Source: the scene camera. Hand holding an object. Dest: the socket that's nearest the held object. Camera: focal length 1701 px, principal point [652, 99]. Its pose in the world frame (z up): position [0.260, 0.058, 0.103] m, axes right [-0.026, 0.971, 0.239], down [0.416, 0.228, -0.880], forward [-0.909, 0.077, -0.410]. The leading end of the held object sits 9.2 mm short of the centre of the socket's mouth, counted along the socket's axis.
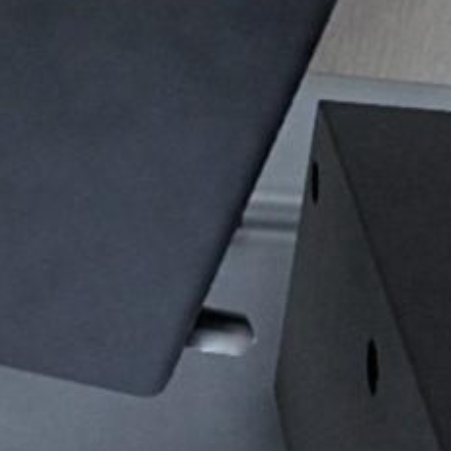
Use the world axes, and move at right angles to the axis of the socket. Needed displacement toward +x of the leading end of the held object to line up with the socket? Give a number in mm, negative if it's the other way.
+4
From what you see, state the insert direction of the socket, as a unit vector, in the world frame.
[-0.31, 0.95, 0.00]
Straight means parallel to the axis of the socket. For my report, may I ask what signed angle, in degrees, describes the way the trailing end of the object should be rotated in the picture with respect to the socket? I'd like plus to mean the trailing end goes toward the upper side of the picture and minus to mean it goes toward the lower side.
-8.5°
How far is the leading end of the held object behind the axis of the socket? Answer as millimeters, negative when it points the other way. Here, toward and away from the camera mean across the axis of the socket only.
+4
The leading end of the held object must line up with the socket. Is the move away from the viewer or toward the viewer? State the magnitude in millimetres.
4 mm toward
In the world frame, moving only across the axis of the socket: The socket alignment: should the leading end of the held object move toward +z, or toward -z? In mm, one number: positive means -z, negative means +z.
0
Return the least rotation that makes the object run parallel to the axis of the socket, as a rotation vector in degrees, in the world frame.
[9, 3, 1]
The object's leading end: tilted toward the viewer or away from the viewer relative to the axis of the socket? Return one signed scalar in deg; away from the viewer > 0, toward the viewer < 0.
+4.6
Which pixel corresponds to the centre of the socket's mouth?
[372, 367]
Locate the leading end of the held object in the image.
[259, 338]
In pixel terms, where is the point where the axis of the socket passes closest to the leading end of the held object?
[263, 363]
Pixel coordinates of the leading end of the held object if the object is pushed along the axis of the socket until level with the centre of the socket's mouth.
[365, 342]
